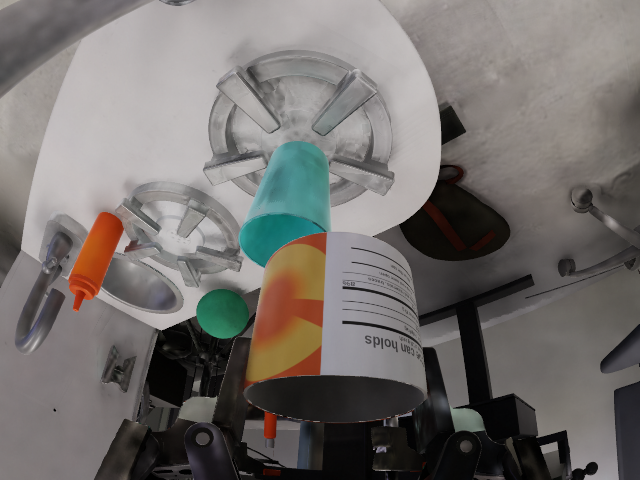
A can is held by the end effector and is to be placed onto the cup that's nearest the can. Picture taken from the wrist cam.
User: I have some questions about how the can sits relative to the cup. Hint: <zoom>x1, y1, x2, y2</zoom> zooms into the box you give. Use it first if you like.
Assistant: <zoom>190, 110, 500, 420</zoom>
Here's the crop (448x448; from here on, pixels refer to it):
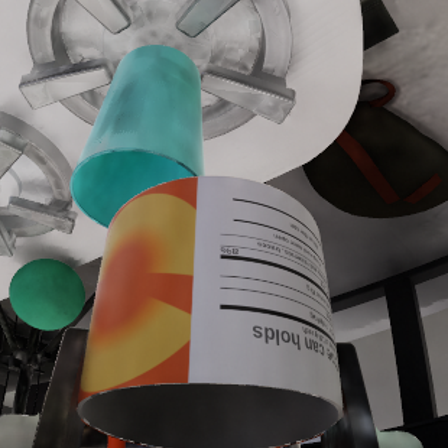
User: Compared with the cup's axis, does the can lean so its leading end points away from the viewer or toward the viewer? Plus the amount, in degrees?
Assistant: 4.0° away
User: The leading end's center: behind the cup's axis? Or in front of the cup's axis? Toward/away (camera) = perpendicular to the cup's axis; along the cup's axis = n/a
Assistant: In front
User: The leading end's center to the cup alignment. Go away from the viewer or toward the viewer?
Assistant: Away
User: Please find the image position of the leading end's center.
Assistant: (213, 249)
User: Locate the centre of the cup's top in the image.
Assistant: (137, 198)
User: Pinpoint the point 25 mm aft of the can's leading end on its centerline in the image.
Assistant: (212, 321)
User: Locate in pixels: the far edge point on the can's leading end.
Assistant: (201, 301)
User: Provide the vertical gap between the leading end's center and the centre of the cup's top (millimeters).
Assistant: 23.7
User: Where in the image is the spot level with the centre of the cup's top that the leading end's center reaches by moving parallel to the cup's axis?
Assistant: (215, 189)
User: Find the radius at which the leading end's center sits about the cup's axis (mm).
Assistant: 27.7
